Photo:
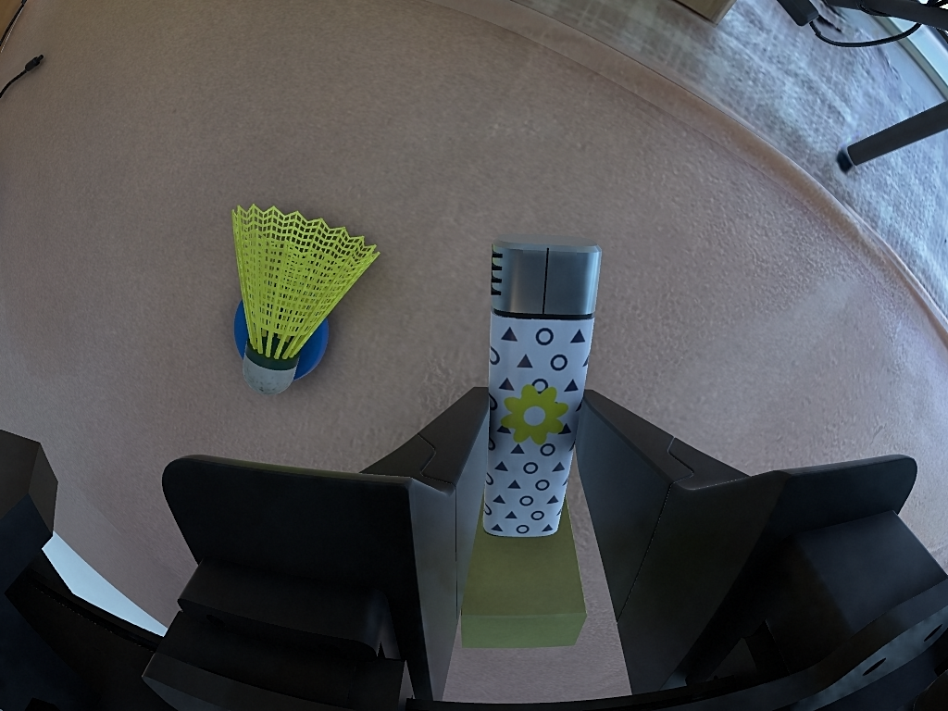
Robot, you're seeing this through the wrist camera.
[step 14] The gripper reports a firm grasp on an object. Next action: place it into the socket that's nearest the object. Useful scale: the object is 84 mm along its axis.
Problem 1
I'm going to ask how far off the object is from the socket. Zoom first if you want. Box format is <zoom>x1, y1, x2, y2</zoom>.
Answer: <zoom>320, 250, 740, 670</zoom>
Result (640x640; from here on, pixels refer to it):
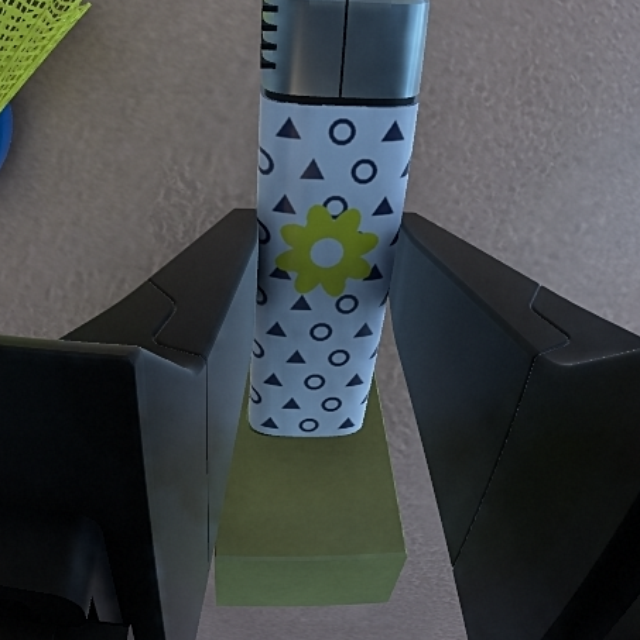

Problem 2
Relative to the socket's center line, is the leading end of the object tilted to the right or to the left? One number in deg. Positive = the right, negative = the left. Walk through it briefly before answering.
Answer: Leading end at (305, 416)
50 mm back along its center line: (329, 203)
If it were straight, that would be at (326, 203)
The difference has a component of 2.7 px to the right
At about 6.44 px/mm, that's 2.7 / 6.44 = 0.4 mm
Its tail end leans asin(0.4 / 50) = 0° that way
Answer: 0

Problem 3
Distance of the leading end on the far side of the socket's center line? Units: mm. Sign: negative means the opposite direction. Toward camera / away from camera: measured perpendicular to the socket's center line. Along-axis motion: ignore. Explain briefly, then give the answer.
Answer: Leading end at (305, 416), socket at (298, 415)
Gap along the axis ≈ 17.5 mm
Pushed straight in, it lands at (299, 467)
Its miss has a component of 51.8 px nearer to the camera
Scale that way ≈ 3.36 px/mm
Offset = 51.8 / 3.36 = 15.4 mm
Answer: -15.4

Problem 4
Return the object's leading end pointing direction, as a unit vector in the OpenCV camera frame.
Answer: [-0.01, 0.89, 0.46]

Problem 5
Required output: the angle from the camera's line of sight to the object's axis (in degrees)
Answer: 41°

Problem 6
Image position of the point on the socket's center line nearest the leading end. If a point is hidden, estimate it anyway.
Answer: (303, 363)
